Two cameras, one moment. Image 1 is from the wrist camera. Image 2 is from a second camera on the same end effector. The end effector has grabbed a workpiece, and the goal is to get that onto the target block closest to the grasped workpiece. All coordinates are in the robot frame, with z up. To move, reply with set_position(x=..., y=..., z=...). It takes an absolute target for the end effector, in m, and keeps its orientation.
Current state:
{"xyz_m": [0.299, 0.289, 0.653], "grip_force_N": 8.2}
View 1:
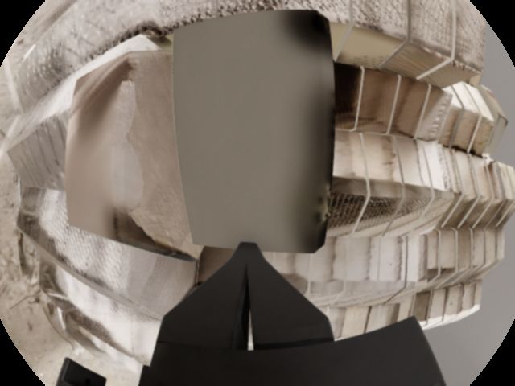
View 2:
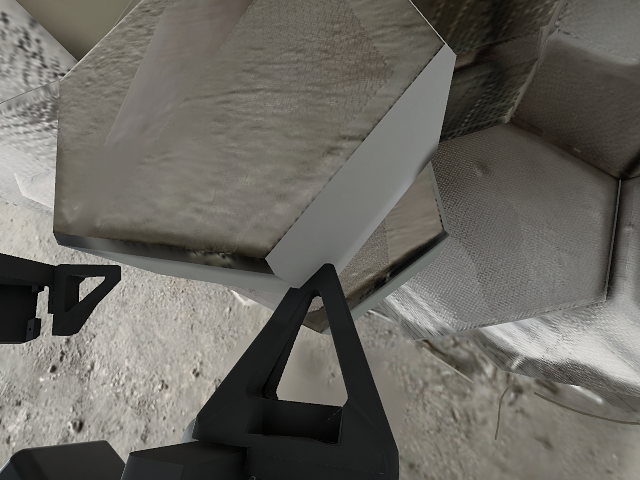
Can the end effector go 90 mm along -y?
set_position(x=0.299, y=0.199, z=0.653)
